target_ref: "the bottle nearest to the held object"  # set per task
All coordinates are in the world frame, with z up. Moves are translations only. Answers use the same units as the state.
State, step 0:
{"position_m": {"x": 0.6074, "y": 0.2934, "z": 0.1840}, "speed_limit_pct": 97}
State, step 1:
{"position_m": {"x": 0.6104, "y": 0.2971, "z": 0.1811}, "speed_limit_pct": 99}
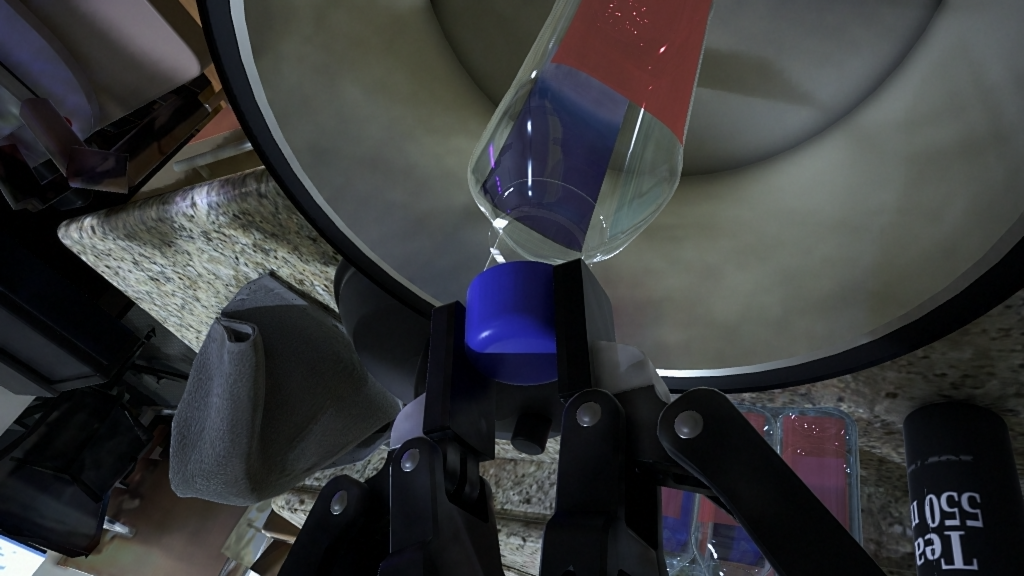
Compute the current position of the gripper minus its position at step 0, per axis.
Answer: {"x": 0.0030, "y": 0.0037, "z": -0.0029}

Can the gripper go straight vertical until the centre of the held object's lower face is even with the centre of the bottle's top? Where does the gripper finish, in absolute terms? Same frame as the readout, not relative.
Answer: {"x": 0.6104, "y": 0.2971, "z": 0.1741}

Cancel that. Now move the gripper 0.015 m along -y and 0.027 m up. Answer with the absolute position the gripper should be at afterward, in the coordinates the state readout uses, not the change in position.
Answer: {"x": 0.6104, "y": 0.2821, "z": 0.2081}
